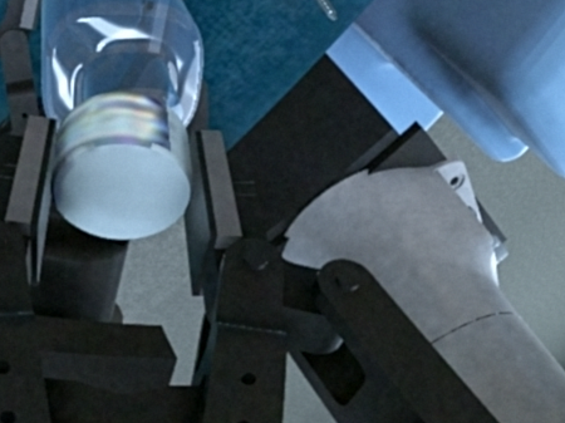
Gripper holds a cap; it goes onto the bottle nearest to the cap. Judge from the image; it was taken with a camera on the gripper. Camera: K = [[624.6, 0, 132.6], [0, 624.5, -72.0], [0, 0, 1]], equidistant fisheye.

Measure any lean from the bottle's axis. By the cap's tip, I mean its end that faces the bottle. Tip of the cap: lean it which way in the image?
Left
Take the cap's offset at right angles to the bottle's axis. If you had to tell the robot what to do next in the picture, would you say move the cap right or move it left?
I'd say move it right.
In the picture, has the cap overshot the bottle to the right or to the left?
It has overshot to the left.
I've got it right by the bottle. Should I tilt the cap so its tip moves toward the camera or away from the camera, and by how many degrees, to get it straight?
Tip away from the camera, 5°
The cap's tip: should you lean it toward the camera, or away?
away
